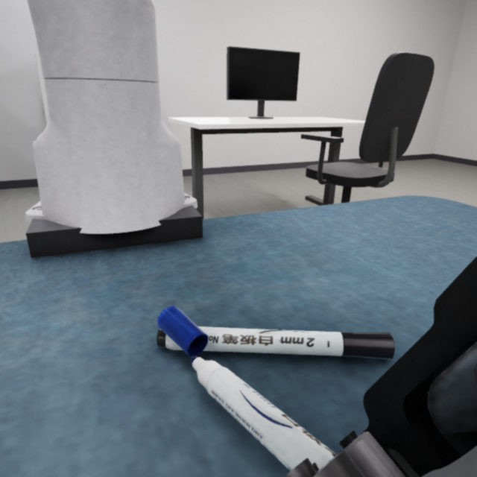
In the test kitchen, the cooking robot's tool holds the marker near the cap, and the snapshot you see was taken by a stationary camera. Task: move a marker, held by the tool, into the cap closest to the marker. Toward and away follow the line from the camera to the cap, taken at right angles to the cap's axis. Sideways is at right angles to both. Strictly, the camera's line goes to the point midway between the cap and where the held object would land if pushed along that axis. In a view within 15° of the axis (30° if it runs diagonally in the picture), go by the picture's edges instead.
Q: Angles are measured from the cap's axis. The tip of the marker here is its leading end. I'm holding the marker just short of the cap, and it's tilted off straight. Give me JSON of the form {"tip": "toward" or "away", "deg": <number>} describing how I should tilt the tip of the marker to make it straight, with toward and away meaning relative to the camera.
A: {"tip": "toward", "deg": 15}

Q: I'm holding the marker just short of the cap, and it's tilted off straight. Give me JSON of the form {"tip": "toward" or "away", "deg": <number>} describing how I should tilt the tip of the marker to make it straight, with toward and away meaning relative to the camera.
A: {"tip": "toward", "deg": 15}

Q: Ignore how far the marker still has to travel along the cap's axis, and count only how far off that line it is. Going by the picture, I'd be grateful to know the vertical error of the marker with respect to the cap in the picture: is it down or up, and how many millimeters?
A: Down, 7.2 mm

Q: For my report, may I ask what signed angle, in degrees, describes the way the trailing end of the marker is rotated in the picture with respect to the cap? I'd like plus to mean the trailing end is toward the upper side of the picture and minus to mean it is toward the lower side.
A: +3°
